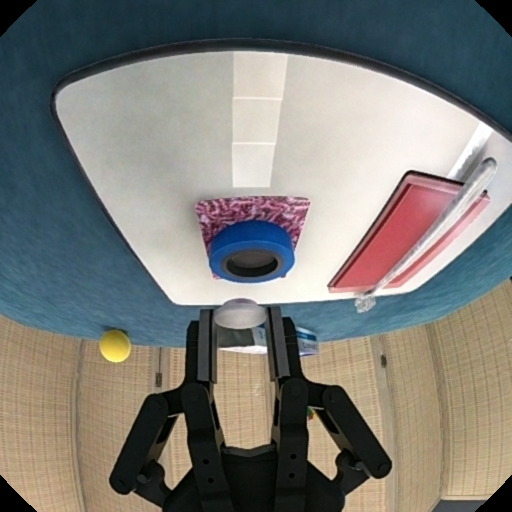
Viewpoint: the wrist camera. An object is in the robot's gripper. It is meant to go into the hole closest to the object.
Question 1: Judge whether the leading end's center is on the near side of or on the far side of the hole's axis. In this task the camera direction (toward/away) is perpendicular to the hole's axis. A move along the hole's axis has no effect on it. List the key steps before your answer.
Leading end at (240, 305), hole at (252, 265)
Gap along the axis ≈ 22.8 mm
Pushed straight in, it lands at (239, 269)
Its miss has a component of 3.1 px to the far side
Scale that way ≈ 0.8 px/mm
Offset = 3.1 / 0.8 = 3.9 mm
=> far side
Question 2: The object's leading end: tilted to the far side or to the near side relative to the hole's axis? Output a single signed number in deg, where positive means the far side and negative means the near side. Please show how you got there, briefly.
If it were straight, the object would be seen about 71° from end-on
It's seen about 65° from end-on
Its back end leans 71 - 65 = 6° to the near side, so its leading end points to the far side
=> 6
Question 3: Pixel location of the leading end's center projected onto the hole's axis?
(254, 303)
